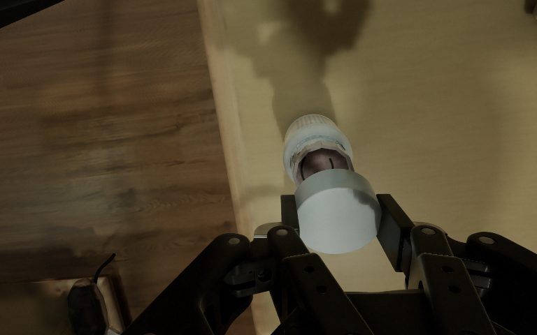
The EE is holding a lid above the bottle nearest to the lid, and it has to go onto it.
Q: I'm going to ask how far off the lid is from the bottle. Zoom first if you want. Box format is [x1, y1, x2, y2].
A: [220, 80, 390, 250]
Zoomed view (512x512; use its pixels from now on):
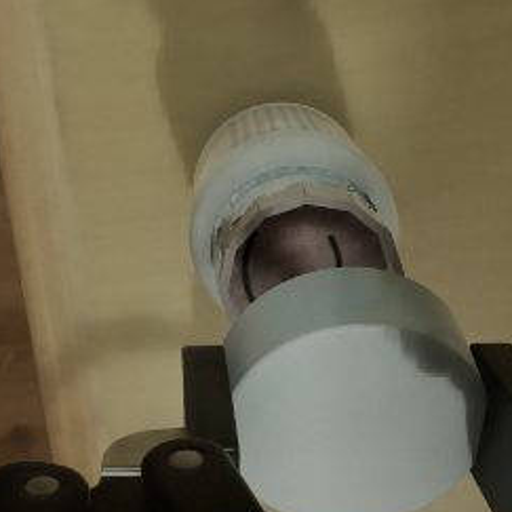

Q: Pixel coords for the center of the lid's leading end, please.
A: (340, 370)

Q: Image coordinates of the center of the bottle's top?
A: (311, 283)

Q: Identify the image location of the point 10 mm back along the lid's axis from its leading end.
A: (348, 406)

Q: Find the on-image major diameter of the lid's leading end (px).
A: 250

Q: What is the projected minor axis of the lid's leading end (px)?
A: 193

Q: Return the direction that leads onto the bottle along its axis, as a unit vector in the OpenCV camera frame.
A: [0.07, -0.29, 0.95]

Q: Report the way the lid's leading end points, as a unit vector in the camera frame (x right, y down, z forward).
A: [0.04, -0.53, 0.85]

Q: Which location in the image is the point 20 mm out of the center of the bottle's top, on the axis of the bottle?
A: (322, 317)

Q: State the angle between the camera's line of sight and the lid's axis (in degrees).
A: 39.1

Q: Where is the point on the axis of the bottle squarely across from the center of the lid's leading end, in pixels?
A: (328, 336)

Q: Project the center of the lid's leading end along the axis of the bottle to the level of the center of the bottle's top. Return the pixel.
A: (322, 313)

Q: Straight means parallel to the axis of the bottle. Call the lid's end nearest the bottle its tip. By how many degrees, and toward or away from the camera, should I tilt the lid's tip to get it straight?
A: 14.5 degrees, away from the camera.

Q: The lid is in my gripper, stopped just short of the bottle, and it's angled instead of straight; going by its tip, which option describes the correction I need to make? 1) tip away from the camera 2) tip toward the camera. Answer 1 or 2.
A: 1

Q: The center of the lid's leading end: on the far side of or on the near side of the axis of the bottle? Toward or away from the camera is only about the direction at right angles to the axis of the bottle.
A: Far side

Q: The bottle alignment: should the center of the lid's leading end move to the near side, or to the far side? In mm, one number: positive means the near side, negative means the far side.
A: +6.9

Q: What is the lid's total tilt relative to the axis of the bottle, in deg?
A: 14.9

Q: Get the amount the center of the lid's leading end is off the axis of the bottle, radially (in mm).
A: 6.9
